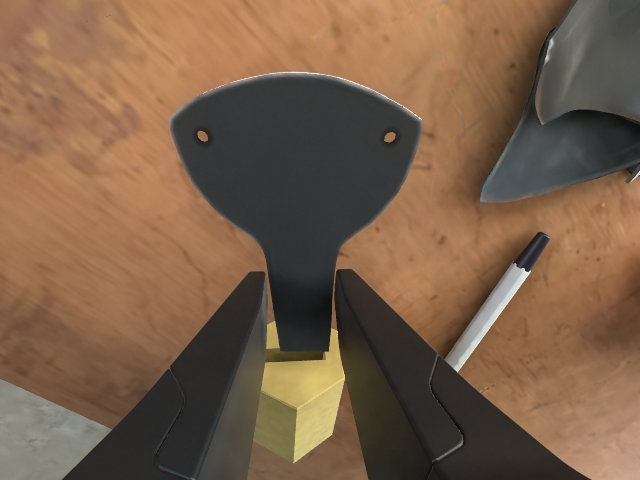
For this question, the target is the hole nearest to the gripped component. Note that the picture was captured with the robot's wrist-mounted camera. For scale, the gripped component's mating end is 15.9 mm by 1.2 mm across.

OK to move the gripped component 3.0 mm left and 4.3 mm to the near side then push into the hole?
No. That move goes the wrong way. Tilt the gripped component's rear end 5 degrees right and 7 degrees to the near side, pivoting on its leading end. Turn it 6 degrees counterclockwise, as seen from its rear end. Shift the gripped component 3.0 mm left and 4.3 mm to the far side. Then guide it straight in.
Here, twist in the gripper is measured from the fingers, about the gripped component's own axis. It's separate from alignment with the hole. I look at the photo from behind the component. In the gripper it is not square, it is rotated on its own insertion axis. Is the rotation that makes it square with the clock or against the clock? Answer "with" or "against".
against
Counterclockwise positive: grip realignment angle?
+6°
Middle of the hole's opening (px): (294, 354)
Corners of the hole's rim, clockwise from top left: (263, 348), (324, 346), (325, 359), (263, 362)
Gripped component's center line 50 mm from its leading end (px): (297, 192)
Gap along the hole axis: 9.3 mm
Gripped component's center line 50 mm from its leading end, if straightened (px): (315, 207)
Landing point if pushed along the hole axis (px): (303, 367)
